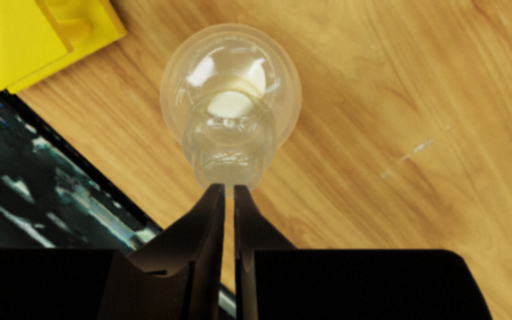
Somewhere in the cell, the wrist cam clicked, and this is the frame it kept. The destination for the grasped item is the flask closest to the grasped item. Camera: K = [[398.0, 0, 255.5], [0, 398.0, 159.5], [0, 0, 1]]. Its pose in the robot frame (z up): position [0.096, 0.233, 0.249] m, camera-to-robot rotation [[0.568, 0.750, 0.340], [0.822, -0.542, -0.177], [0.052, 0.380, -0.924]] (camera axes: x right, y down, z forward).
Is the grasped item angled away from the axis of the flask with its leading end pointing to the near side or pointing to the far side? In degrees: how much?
21° to the near side
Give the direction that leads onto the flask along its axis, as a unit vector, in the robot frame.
[0.00, 0.00, -1.00]
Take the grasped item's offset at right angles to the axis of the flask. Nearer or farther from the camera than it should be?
farther
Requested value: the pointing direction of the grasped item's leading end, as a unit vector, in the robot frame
[-0.28, 0.23, -0.93]
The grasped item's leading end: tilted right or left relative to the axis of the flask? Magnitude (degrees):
1° right
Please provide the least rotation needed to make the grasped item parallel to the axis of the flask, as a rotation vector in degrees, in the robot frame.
[-14, -16, 0]
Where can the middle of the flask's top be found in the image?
(231, 115)
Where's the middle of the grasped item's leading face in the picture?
(230, 127)
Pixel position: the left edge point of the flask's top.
(198, 114)
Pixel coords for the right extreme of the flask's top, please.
(263, 116)
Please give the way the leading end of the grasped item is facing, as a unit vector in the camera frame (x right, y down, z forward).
[-0.02, -0.69, 0.72]
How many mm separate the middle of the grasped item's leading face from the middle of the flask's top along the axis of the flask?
15.1 mm
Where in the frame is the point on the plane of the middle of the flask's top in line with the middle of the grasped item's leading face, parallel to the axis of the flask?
(230, 117)
